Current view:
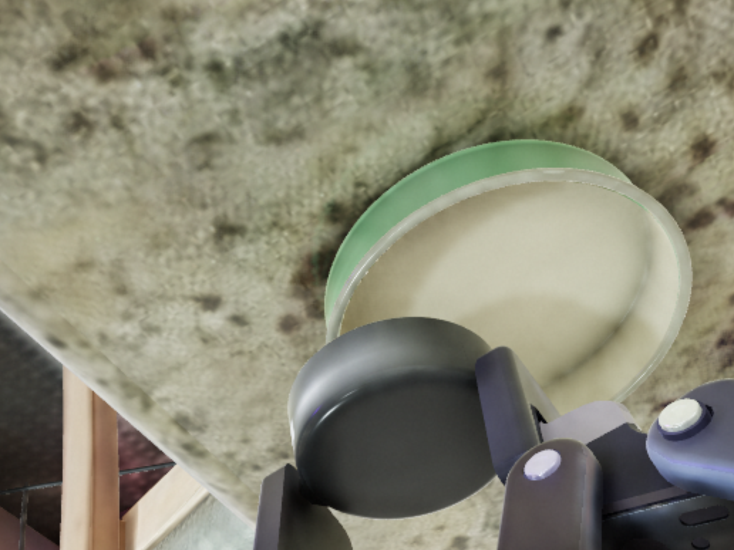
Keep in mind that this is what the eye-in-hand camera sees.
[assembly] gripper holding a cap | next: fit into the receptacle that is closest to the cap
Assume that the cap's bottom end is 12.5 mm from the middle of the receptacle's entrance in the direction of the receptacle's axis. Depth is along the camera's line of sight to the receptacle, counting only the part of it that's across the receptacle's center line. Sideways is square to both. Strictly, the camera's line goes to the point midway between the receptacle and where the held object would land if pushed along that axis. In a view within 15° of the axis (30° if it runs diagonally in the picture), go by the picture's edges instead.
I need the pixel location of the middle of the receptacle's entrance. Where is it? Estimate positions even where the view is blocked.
[511, 334]
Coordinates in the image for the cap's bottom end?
[394, 396]
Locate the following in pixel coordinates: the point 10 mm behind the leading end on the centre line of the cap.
[405, 436]
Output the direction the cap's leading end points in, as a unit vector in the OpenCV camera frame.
[-0.13, -0.67, 0.73]
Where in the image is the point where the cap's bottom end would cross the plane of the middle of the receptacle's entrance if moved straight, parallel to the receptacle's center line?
[381, 351]
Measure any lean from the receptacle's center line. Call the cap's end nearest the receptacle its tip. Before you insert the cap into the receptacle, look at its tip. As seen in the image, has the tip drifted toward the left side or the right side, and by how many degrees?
The right side, 2 degrees
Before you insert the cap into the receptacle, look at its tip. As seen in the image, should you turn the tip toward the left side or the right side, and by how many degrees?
The left side, 2 degrees
